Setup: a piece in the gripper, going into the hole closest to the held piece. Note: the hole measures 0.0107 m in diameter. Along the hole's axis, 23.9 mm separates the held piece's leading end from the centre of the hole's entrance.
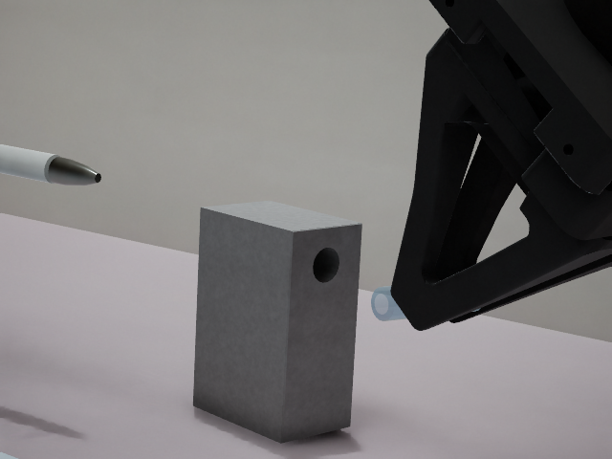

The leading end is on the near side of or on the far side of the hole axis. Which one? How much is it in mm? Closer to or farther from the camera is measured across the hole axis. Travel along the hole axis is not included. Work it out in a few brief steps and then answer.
Leading end at [381, 304], hole at [326, 265]
Gap along the axis ≈ 23.9 mm
Pushed straight in, it lands at [324, 287]
Its miss has a component of 4.9 px to the far side
Scale that way ≈ 2.4 px/mm
Offset = 4.9 / 2.4 = 2.0 mm
So: far side, 2.0 mm
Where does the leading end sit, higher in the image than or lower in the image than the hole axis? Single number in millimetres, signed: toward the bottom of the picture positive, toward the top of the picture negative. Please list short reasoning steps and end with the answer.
Leading end at [381, 304], hole at [326, 265]
Gap along the axis ≈ 23.9 mm
Pushed straight in, it lands at [324, 287]
Its miss has a component of 21.6 px toward the bottom of the picture
Scale that way ≈ 3.37 px/mm
Offset = 21.6 / 3.37 = 6.4 mm
So: 6.4
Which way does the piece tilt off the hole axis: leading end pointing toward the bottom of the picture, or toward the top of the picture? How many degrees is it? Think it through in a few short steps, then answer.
Leading end at [381, 304]
10 mm back along its center line: [407, 301]
If it were straight, that would be at [406, 311]
The difference has a component of 10.2 px toward the top of the picture
At about 3.57 px/mm, that's 10.2 / 3.57 = 2.9 mm
Its rear end leans asin(2.9 / 10) = 17° that way, so its leading end points toward the bottom of the picture
So: down, 17°
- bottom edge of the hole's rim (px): [321, 282]
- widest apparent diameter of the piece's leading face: 35 px
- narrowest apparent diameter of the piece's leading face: 23 px
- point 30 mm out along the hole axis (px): [398, 285]
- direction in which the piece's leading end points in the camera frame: [-0.70, 0.11, 0.70]
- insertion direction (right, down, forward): [-0.66, -0.17, 0.73]
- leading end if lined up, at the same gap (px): [383, 281]
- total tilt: 17°
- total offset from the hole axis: 6.7 mm
